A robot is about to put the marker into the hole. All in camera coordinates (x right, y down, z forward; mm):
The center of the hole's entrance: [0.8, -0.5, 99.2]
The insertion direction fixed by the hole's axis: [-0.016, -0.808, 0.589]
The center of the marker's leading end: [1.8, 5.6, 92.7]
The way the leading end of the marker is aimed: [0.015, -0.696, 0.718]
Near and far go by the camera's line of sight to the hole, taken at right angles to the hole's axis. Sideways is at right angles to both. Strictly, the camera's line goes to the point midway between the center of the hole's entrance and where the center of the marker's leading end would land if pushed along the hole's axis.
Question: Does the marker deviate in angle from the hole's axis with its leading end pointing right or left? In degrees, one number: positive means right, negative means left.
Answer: 1

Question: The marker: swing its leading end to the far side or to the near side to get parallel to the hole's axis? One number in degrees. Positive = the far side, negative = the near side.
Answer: -10

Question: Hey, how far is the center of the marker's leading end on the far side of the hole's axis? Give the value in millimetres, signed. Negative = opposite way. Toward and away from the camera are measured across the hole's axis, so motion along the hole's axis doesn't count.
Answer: -2
